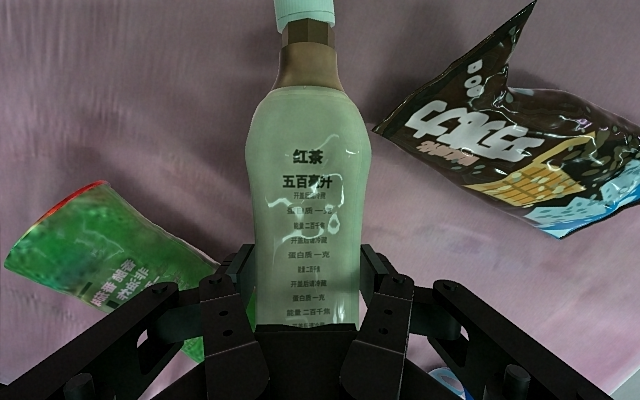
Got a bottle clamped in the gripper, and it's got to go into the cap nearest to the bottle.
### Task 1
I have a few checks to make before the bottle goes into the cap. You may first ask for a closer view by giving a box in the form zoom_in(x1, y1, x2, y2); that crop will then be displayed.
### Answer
zoom_in(170, 0, 430, 260)
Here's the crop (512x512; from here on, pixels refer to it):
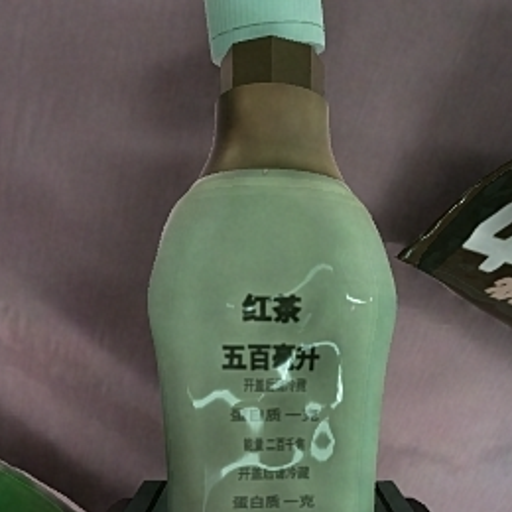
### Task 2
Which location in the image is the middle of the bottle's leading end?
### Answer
[272, 63]
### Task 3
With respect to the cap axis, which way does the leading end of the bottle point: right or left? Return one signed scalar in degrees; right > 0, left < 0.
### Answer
7
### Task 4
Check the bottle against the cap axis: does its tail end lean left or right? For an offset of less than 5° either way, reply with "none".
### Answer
Left
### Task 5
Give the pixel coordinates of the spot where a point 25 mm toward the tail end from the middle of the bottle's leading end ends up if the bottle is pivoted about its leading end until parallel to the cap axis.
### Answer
[284, 171]
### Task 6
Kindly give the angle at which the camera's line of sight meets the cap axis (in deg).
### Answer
80
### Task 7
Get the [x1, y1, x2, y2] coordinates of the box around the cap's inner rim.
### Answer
[220, 43, 317, 67]
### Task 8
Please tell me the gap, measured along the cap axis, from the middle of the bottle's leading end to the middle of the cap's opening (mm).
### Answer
5
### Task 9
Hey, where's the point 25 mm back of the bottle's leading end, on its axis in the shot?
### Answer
[271, 167]
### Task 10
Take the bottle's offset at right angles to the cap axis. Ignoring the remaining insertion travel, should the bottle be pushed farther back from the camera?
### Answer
Yes.
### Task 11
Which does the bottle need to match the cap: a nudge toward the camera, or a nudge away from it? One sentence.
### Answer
It needs a nudge away from the camera.
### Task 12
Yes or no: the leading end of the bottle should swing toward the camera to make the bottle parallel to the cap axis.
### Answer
Yes
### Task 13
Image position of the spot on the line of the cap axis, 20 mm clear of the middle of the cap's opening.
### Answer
[277, 136]
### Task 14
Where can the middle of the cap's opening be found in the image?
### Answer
[268, 56]
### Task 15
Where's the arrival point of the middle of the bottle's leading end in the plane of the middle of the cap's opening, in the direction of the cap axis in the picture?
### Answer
[270, 41]
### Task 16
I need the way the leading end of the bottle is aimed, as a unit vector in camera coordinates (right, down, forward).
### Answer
[0.01, -0.99, -0.11]
